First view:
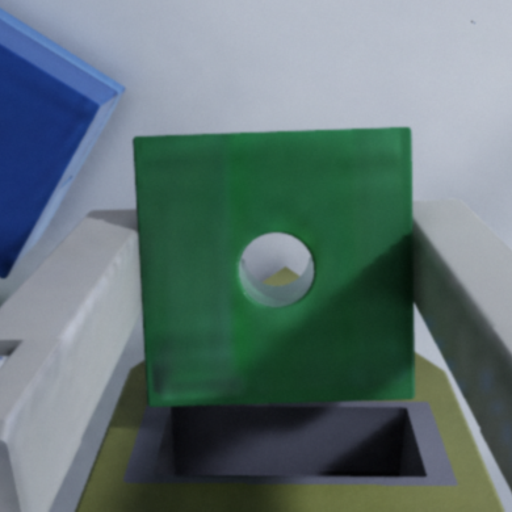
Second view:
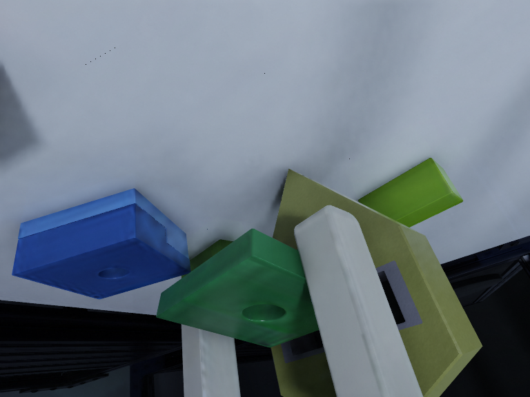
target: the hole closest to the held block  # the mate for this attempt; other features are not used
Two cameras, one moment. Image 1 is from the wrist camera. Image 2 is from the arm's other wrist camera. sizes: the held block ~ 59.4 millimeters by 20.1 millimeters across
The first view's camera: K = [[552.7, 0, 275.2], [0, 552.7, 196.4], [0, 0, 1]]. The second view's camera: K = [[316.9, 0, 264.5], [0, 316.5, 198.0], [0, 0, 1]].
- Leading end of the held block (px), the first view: (280, 384)
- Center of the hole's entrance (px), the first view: (289, 438)
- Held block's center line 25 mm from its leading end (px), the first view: (277, 281)
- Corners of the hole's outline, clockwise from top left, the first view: (170, 405), (406, 407), (427, 477), (152, 474)
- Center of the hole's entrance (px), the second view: (335, 316)
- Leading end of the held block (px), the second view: (313, 308)
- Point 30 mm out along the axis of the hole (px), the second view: (294, 318)
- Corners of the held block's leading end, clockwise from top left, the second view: (269, 307), (363, 262), (375, 309), (270, 348)
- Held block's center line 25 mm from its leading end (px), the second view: (272, 292)
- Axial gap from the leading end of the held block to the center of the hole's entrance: 12.2 mm
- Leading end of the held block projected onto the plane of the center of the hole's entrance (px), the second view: (328, 308)
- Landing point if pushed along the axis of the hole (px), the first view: (280, 424)
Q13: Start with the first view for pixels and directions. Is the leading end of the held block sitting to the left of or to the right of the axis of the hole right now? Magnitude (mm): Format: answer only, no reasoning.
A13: 2.1 mm left
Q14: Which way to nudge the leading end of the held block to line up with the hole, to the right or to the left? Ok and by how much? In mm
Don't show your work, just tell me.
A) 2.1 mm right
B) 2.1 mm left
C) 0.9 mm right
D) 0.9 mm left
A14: A
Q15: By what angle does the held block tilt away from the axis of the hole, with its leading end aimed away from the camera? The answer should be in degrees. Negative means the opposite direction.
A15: -16
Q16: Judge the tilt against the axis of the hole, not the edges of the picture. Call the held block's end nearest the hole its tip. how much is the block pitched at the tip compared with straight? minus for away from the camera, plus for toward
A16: +16°
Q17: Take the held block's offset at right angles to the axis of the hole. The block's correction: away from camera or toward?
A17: Toward the camera.
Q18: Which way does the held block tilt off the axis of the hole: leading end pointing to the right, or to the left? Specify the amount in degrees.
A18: 3 degrees right
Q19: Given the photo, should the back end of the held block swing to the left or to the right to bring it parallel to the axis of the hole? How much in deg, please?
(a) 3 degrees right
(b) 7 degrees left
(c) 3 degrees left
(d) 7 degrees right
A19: a
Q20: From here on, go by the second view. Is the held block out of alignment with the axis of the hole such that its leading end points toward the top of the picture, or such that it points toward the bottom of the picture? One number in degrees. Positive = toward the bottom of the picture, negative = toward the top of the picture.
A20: 15
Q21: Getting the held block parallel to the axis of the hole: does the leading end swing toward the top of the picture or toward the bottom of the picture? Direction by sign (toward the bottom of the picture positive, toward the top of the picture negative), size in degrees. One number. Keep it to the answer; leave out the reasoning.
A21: -15
